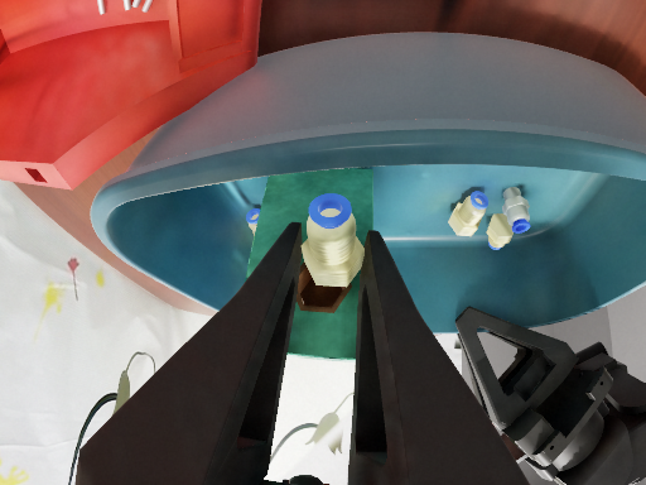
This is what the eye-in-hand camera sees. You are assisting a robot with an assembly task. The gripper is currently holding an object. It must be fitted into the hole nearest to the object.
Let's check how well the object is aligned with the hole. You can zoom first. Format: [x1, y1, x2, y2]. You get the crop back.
[270, 150, 450, 330]
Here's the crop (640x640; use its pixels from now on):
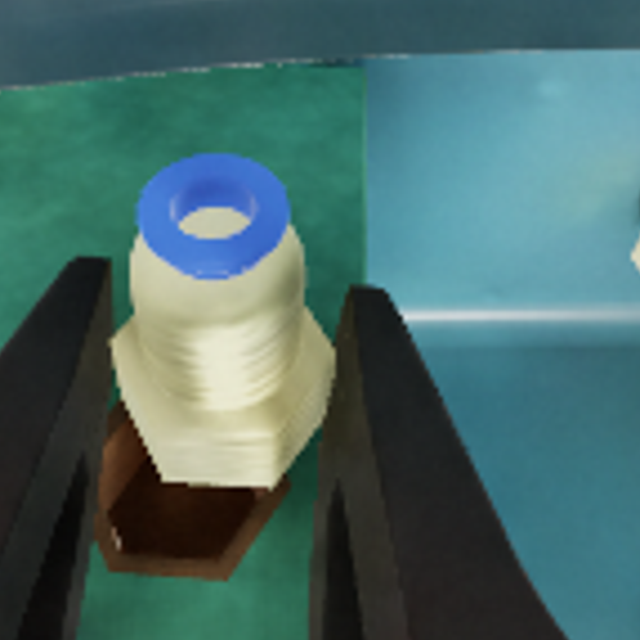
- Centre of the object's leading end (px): (225,406)
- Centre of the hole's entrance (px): (177,478)
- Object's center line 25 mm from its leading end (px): (213,212)
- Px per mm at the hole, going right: 9.2
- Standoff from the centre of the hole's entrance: 20.2 mm
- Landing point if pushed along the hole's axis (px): (232,477)
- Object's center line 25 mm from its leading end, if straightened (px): (212,263)
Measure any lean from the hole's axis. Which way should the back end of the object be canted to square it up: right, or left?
It should be canted left.
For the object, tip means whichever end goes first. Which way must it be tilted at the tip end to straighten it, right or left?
right
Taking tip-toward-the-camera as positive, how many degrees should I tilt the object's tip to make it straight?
-9.9 degrees
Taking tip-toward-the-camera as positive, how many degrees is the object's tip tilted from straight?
9.9 degrees
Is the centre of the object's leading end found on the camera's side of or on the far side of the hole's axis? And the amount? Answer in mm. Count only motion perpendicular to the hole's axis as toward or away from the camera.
Camera's side, 1.0 mm
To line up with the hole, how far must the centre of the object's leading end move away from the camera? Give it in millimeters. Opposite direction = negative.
1.0
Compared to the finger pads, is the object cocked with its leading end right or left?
Right
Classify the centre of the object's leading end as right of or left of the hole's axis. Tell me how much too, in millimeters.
Right, 5.9 mm
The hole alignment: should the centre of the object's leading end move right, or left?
Left
